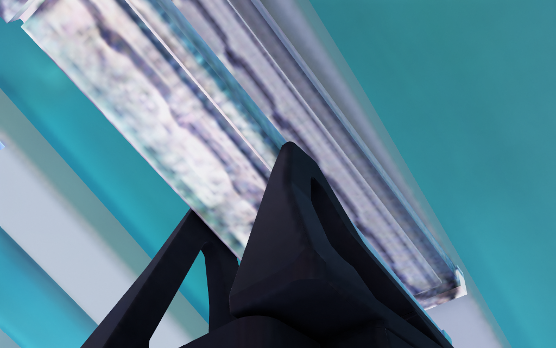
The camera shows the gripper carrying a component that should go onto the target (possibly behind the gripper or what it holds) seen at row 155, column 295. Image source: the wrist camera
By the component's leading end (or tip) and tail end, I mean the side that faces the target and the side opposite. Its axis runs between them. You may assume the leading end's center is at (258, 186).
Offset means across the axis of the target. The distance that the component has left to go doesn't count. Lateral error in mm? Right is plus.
-9.3 mm

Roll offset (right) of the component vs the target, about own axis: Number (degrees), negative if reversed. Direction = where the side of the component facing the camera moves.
-1.3

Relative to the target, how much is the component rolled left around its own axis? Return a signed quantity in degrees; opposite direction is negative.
1.3

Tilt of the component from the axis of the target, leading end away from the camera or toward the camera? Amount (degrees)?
Away, 1.3 deg

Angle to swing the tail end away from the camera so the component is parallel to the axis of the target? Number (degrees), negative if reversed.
1.3

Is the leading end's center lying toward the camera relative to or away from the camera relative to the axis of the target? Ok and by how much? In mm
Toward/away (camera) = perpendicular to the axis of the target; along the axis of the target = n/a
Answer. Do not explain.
Toward, 0.2 mm
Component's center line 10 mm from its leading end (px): (252, 201)
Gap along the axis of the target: 28.9 mm
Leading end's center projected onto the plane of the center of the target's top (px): (272, 147)
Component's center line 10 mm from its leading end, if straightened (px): (252, 202)
